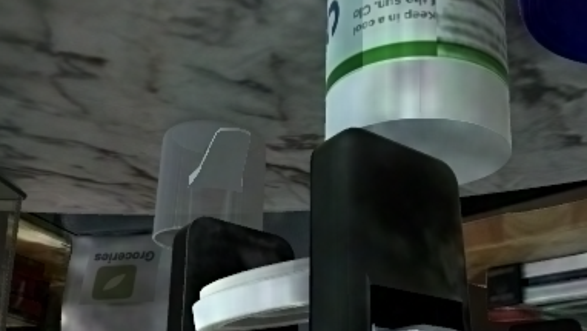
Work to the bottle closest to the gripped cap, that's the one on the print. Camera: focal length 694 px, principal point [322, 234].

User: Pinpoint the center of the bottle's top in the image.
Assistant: [416, 159]

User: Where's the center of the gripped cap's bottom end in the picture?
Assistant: [304, 274]

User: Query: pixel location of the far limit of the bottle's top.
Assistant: [410, 190]

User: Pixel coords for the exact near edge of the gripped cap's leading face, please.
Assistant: [296, 258]

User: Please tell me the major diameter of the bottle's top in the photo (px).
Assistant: 187 px

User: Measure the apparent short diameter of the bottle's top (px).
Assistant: 71 px

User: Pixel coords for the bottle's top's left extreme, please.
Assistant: [324, 159]

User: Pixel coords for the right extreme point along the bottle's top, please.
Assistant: [511, 159]

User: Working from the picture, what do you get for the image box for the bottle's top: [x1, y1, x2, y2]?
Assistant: [324, 118, 511, 190]

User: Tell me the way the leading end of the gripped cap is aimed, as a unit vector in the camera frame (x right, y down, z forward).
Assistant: [-0.18, -0.96, 0.19]

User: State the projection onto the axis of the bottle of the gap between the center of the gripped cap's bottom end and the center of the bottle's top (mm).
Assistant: 19 mm

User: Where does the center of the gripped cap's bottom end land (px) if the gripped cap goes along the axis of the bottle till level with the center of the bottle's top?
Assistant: [307, 156]

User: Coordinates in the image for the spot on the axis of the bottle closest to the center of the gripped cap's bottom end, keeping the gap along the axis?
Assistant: [419, 277]

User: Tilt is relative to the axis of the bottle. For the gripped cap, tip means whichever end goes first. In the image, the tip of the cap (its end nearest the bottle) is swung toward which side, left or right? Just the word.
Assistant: left

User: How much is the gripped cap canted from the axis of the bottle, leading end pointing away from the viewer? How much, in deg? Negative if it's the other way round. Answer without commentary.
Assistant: -5

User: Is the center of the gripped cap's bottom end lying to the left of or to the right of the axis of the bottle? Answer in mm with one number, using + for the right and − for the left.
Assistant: -17
